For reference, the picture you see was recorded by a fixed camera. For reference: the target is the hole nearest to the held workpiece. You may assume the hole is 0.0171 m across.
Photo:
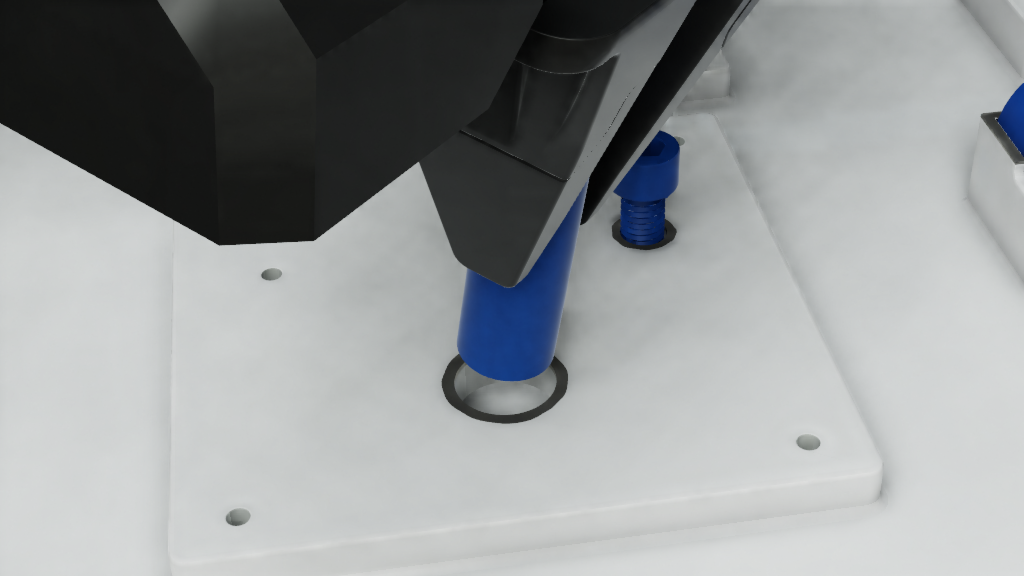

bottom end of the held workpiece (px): (505, 347)
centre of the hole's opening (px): (505, 380)
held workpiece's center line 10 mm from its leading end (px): (512, 304)
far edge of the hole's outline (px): (504, 348)
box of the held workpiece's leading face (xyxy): [456, 313, 553, 383]
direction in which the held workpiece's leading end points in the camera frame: [-0.12, 0.73, 0.67]
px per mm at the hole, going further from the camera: 3.9
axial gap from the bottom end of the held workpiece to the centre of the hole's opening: 7.1 mm
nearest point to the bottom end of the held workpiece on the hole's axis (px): (504, 347)
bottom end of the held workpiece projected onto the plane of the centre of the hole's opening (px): (506, 380)
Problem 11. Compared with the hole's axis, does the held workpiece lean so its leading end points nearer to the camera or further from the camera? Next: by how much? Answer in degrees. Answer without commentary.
6 degrees further
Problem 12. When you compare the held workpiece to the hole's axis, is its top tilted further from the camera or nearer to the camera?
nearer
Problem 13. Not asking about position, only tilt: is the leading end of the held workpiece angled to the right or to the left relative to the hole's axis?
left
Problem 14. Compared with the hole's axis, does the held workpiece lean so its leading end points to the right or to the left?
left
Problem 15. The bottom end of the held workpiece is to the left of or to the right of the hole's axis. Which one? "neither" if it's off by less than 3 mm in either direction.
neither
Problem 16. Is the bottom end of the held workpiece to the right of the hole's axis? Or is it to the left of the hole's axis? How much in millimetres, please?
0.2 mm right
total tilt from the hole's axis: 10 degrees
